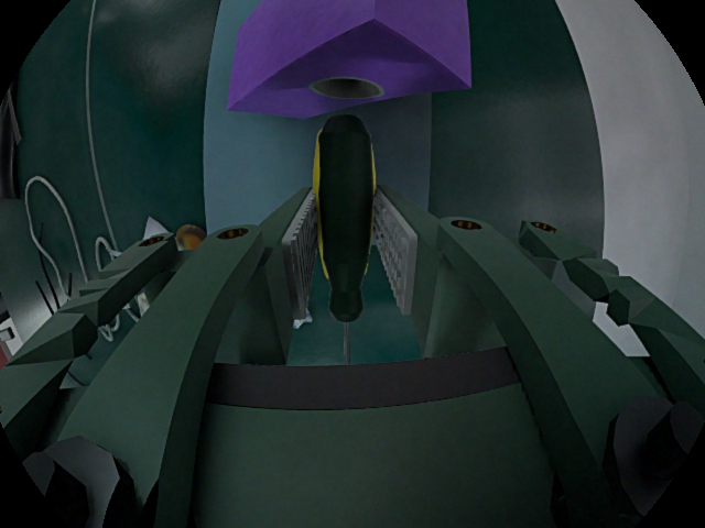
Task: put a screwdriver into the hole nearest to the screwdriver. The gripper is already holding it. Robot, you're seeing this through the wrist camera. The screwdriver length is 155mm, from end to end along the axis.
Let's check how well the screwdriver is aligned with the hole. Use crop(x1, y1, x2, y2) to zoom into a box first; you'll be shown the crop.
crop(180, 20, 500, 340)
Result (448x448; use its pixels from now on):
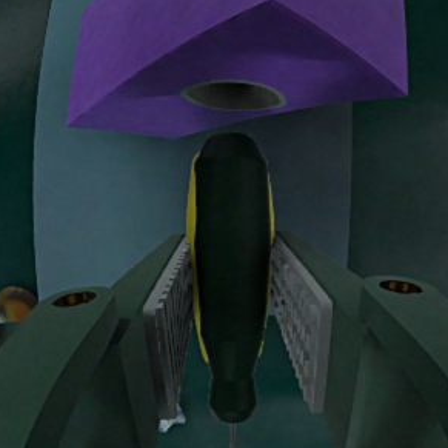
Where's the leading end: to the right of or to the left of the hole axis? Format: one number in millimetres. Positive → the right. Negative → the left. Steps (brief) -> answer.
Leading end at [230, 134], hole at [234, 97]
Gap along the axis ≈ 12.5 mm
Pushed straight in, it lands at [232, 97]
Its miss has a component of 1.6 px to the left
Scale that way ≈ 3.23 px/mm
Offset = 1.6 / 3.23 = 0.5 mm
=> -0.5
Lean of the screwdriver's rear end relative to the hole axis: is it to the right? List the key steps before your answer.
Leading end at [230, 134]
50 mm back along its center line: [230, 292]
If it were straight, that would be at [221, 290]
The difference has a component of 9.5 px to the right
At about 3.17 px/mm, that's 9.5 / 3.17 = 3.0 mm
Its rear end leans asin(3.0 / 50) = 3° that way, so its leading end points to the left
=> Yes
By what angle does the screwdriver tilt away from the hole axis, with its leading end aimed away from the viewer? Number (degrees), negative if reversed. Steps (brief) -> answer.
If it were straight, the screwdriver would be seen about 76° from end-on
It's seen about 73° from end-on
Its rear end leans 76 - 73 = 3° toward the viewer, so its leading end points away from the viewer
=> 3
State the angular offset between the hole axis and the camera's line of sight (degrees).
71 degrees
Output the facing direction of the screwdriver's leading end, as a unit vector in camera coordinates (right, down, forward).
[0.00, -0.97, -0.26]
